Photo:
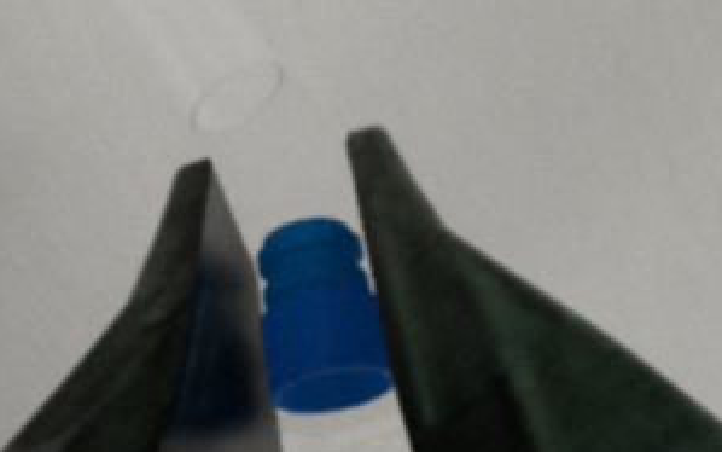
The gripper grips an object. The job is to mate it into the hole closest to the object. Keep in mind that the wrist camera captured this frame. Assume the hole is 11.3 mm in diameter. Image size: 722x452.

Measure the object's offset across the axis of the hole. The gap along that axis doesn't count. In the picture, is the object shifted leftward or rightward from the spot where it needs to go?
It's shifted leftward.
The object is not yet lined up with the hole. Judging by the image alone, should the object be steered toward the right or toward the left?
Toward the right
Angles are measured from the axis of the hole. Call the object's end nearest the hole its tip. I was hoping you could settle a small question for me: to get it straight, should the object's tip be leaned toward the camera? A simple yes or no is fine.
Yes
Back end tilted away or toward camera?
toward
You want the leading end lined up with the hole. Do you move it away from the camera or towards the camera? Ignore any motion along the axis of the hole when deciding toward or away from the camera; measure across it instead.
away
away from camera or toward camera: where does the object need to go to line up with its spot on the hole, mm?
away from camera, 2 mm
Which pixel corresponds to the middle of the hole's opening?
(238, 98)
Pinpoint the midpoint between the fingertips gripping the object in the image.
(317, 263)
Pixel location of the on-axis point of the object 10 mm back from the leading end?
(322, 327)
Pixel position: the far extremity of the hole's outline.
(250, 116)
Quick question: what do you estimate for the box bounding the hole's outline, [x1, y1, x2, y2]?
[194, 63, 282, 132]
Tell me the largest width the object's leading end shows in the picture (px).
104 px
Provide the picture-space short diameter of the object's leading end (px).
45 px
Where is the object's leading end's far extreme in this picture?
(317, 258)
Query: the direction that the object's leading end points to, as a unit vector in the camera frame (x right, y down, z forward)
[-0.16, -0.84, 0.51]
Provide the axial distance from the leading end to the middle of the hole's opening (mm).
19 mm
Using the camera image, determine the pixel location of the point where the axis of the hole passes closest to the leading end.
(329, 231)
